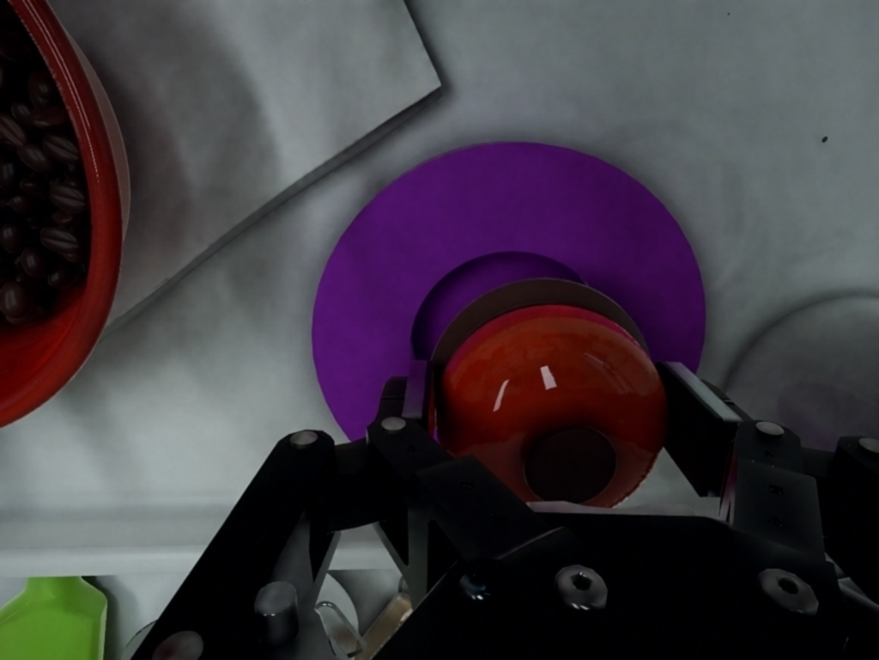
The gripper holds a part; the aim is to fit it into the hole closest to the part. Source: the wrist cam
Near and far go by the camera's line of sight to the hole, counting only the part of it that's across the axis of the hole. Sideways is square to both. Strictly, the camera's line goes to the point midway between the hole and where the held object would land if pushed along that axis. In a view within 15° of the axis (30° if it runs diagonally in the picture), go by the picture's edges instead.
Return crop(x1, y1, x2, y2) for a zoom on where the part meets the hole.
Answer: crop(280, 110, 750, 580)
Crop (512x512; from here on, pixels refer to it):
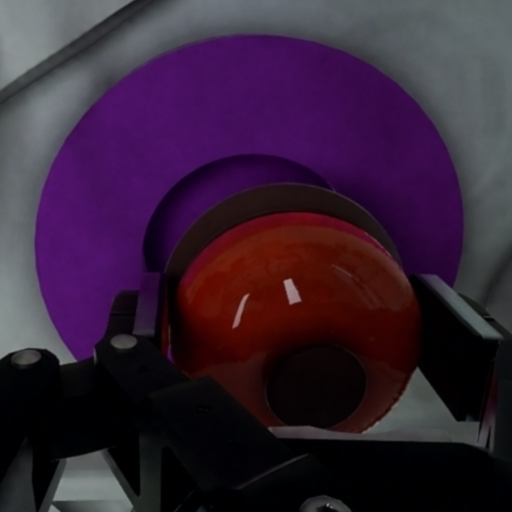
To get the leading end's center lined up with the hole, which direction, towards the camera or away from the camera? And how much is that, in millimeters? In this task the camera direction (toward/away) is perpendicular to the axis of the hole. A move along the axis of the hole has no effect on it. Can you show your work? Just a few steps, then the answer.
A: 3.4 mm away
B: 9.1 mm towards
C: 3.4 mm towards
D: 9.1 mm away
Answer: Leading end at [278, 300], hole at [248, 261]
Gap along the axis ≈ 25.1 mm
Pushed straight in, it lands at [265, 265]
Its miss has a component of 9.2 px away from the camera
Scale that way ≈ 2.72 px/mm
Offset = 9.2 / 2.72 = 3.4 mm
Answer: C
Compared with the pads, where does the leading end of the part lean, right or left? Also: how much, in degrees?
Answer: 1° left
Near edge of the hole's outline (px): [212, 161]
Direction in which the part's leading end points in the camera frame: [-0.01, -0.35, 0.94]
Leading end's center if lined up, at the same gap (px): [258, 295]
